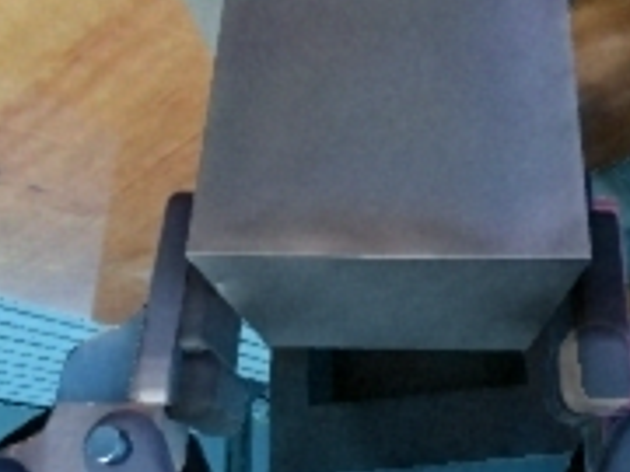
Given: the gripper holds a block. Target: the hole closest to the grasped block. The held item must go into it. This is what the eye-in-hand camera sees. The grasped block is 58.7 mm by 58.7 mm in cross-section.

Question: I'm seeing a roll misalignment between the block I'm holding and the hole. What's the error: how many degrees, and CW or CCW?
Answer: 6° CW

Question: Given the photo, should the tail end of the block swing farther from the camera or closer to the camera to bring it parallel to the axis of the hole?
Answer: Farther

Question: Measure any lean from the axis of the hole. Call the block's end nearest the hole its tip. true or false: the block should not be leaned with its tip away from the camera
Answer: true

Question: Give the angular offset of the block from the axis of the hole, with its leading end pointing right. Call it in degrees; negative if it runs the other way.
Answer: -4
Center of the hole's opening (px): (408, 292)
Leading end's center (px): (398, 229)
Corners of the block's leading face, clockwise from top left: (288, 124), (515, 125), (526, 351), (266, 347)

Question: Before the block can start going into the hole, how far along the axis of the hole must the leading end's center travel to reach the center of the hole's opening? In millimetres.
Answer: Can't tell exactly at this size: roughly 37 to 58 mm. A closer look would settle it.
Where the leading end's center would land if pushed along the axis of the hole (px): (414, 292)
